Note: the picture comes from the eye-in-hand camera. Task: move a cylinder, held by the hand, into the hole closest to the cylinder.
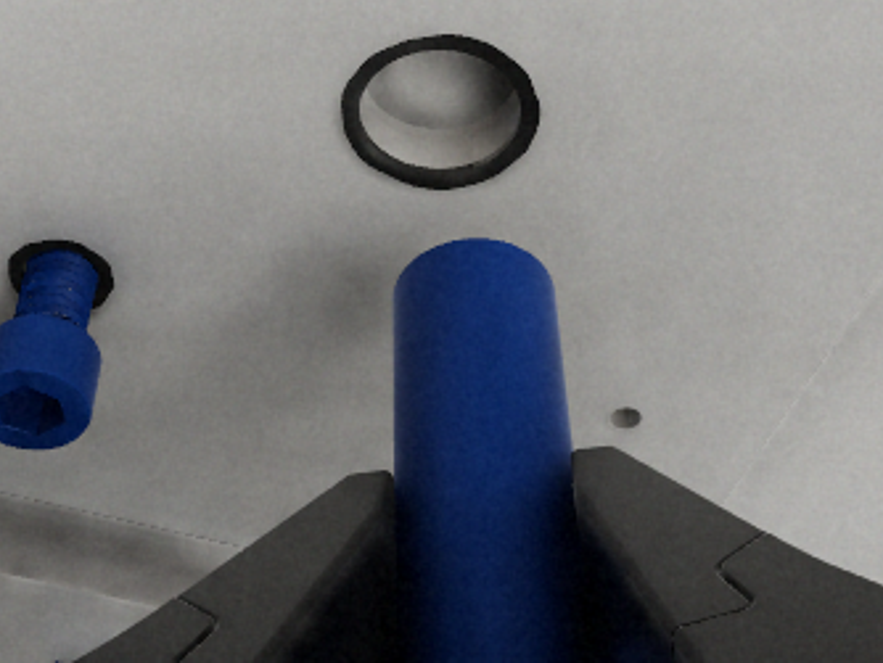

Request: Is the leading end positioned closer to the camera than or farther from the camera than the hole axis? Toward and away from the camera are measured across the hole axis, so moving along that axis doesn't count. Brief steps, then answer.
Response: Leading end at (473, 296), hole at (439, 113)
Gap along the axis ≈ 19.9 mm
Pushed straight in, it lands at (471, 160)
Its miss has a component of 47.6 px farther from the camera
Scale that way ≈ 7.07 px/mm
Offset = 47.6 / 7.07 = 6.7 mm
Final answer: farther

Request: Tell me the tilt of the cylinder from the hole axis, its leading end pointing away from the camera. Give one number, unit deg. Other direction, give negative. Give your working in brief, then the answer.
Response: Leading end at (473, 296)
30 mm back along its center line: (488, 542)
If it were straight, that would be at (478, 552)
The difference has a component of 9.4 px closer to the camera
At about 7.37 px/mm, that's 9.4 / 7.37 = 1.3 mm
Its rear end leans asin(1.3 / 30) = 2° that way, so its leading end points farther from the camera
Final answer: 2

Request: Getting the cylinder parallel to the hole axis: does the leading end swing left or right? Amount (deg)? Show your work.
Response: Leading end at (473, 296)
30 mm back along its center line: (488, 542)
If it were straight, that would be at (478, 552)
The difference has a component of 10.0 px right
At about 11.65 px/mm, that's 10.0 / 11.65 = 0.9 mm
Its rear end leans asin(0.9 / 30) = 2° that way, so its leading end points left
Final answer: right, 2 deg

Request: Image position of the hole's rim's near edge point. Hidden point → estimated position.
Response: (438, 49)

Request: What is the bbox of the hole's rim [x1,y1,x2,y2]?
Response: [359, 50, 520, 173]

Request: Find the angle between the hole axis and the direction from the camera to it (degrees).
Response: 41 deg

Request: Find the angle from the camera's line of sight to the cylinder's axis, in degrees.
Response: 44 deg

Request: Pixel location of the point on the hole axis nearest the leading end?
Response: (439, 247)
